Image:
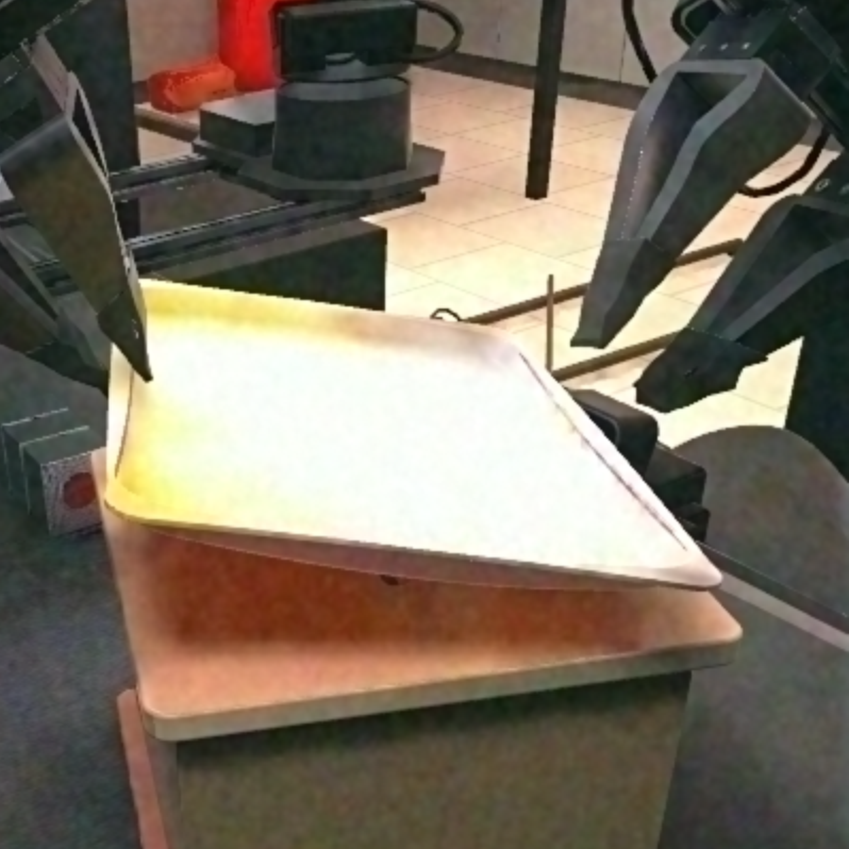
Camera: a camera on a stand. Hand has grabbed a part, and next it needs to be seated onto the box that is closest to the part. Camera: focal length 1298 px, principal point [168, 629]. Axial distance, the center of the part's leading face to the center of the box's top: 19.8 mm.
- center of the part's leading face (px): [348, 434]
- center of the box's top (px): [371, 527]
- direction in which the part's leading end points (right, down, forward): [-0.14, 0.87, 0.48]
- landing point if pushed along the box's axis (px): [347, 495]
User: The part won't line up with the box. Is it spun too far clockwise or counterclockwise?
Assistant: It's spun 7° too far clockwise.
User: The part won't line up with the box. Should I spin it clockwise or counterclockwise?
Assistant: Spin it 7° counterclockwise.
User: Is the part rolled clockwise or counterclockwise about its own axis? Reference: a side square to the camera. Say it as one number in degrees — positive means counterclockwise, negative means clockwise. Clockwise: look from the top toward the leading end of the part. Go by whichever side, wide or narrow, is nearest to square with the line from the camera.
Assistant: 12
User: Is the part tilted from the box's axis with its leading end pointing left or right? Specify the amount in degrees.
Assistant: left, 11°
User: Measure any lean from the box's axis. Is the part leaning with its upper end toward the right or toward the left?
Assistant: Its upper end is leaning toward the right.
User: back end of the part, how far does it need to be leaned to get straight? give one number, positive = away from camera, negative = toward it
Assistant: -7°
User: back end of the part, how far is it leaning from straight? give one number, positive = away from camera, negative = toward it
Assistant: +7°
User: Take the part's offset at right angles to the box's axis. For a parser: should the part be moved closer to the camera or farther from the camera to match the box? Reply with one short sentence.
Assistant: It should be moved closer to the camera.
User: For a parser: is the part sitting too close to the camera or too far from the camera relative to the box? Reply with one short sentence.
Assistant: It is too far from the camera.
